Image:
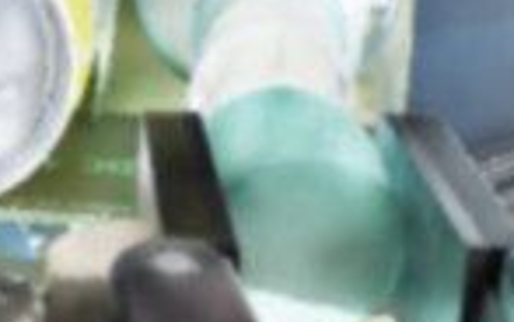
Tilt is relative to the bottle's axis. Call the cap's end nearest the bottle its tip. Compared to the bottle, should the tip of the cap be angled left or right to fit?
Right.
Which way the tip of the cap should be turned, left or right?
It should be turned to the right.
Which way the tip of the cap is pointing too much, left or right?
It points too much to the left.
